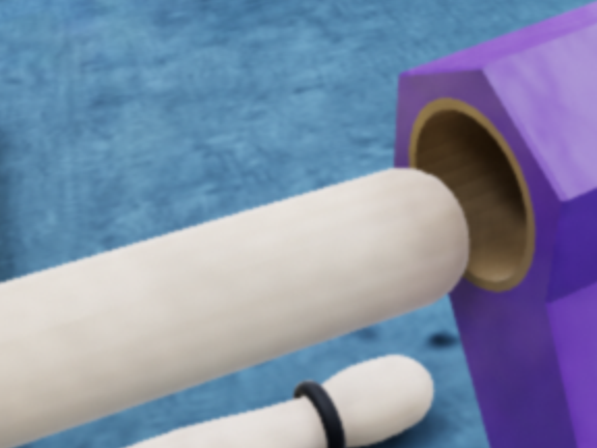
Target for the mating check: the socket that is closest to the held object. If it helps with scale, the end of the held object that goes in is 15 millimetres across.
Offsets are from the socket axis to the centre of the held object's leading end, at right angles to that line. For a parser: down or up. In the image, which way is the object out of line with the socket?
down
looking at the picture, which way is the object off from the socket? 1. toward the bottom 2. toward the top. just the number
1
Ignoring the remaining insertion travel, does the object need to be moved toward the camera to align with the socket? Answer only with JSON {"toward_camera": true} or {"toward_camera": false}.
{"toward_camera": true}
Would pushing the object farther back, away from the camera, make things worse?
Yes
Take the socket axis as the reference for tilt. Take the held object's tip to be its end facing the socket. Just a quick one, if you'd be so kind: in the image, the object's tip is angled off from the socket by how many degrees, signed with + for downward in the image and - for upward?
+5°
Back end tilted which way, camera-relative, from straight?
Toward the camera.
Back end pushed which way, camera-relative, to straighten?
Away from the camera.
